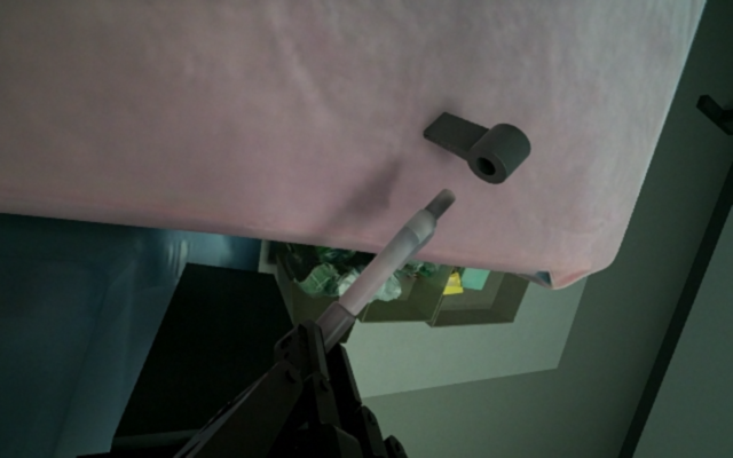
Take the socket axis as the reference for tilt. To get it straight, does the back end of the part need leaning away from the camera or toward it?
Away from the camera

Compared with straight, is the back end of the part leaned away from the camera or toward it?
Toward the camera

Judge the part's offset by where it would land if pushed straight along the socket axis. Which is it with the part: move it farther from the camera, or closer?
Move it farther from the camera, 3.5 mm.

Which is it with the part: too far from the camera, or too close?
Too close to the camera, 3.5 mm.

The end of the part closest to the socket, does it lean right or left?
It leans left.

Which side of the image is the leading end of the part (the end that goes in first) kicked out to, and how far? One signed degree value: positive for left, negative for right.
3°

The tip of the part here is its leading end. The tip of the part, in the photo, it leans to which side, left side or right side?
left

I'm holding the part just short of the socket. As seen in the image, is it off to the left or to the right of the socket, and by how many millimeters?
To the left, 3.9 mm

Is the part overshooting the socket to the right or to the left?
left
